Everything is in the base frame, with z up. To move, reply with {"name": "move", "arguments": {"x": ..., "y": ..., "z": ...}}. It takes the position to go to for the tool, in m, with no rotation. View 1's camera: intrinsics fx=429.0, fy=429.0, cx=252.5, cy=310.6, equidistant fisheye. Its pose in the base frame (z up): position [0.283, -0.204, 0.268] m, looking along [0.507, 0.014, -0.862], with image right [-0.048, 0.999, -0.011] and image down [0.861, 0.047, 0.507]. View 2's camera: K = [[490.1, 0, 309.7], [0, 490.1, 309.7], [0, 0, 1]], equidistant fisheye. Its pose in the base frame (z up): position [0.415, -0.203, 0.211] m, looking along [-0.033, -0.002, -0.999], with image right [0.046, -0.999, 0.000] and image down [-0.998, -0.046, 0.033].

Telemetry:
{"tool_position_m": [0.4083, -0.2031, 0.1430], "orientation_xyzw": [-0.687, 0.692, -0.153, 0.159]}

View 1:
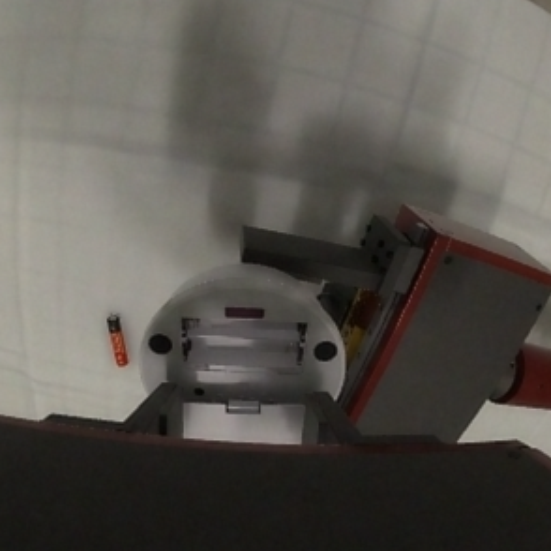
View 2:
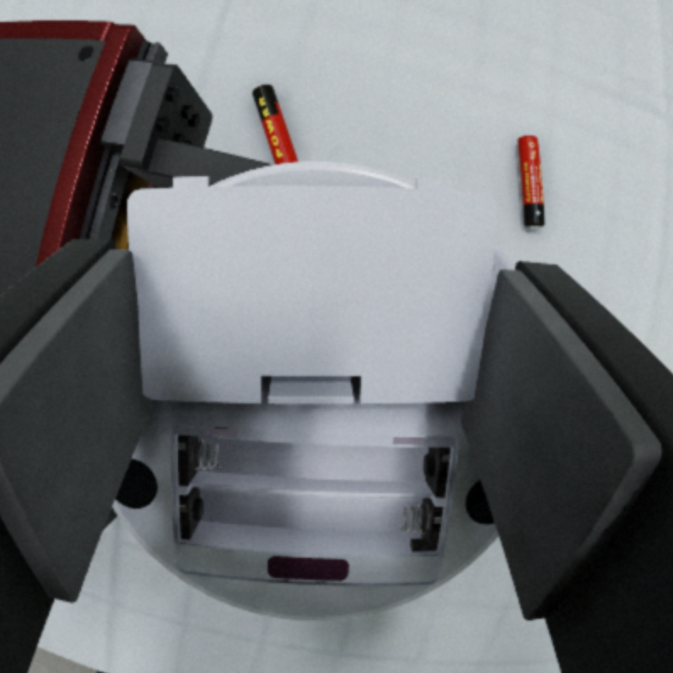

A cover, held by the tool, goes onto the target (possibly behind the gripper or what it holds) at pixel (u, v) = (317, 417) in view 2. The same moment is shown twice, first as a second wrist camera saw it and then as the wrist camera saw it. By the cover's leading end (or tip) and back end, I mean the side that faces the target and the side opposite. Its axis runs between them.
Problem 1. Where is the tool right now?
[0.4083, -0.2031, 0.1430]
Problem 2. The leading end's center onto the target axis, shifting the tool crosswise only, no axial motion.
{"name": "move", "arguments": {"x": 0.3990, "y": -0.2046, "z": 0.1430}}
